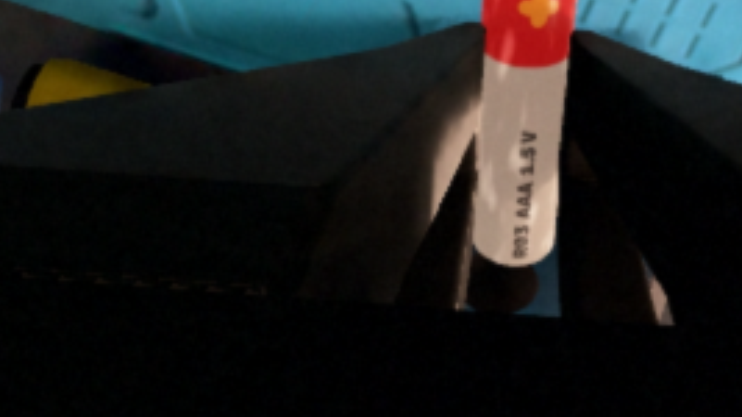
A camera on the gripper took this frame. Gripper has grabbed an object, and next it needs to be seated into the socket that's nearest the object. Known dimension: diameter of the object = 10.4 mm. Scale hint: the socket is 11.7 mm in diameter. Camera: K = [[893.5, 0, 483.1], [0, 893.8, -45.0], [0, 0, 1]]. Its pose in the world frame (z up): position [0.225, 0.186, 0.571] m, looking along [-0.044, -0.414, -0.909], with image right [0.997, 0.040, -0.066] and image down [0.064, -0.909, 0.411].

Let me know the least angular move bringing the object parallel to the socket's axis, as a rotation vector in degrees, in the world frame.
[0, 0, 0]
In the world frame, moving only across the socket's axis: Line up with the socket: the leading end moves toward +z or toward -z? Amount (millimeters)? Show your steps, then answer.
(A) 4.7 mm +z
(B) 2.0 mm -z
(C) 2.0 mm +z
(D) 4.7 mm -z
Move to the right ≈ -1.7 mm, along [1.00, 0.00, 0.00]
Move further from the camera ≈ 4.7 mm, along [0.00, 0.00, -1.00]
z: -1.7 × 0.0 + 4.7 × -1.0 = -4.7 mm
=> D
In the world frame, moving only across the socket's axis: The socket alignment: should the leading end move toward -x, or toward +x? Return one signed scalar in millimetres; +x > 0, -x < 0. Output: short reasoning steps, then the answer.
Move to the right ≈ -1.7 mm, along [1.00, 0.00, 0.00]
Move further from the camera ≈ 4.7 mm, along [0.00, 0.00, -1.00]
x: -1.7 × 1.0 + 4.7 × 0.0 = -1.7 mm
=> -1.7
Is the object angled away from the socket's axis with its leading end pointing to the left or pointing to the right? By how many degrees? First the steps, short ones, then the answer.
Leading end at (512,239)
30 mm back along its center line: (527,31)
If it were straight, that would be at (526,31)
The difference has a component of 0.4 px to the right
At about 8.9 px/mm, that's 0.4 / 8.9 = 0.0 mm
Its tail end leans asin(0.0 / 30) = 0° that way
=> 0 degrees
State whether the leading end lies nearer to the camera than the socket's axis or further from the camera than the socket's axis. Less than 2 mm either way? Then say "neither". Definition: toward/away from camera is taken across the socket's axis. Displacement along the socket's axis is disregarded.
nearer
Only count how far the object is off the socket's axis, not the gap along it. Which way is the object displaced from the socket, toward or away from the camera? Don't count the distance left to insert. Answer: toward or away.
toward
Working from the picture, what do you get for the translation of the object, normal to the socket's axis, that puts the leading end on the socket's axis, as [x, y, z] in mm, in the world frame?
[-1.7, 0.0, -4.7]
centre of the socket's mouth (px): (496,281)
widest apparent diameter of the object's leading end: 82 px
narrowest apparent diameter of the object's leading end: 57 px
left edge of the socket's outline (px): (453,277)
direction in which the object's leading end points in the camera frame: [-0.04, 0.91, 0.41]
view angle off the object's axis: 48 degrees
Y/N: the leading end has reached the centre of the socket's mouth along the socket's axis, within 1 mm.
no
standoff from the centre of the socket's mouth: 11.8 mm
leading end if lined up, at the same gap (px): (500,213)
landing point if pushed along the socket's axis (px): (507,308)
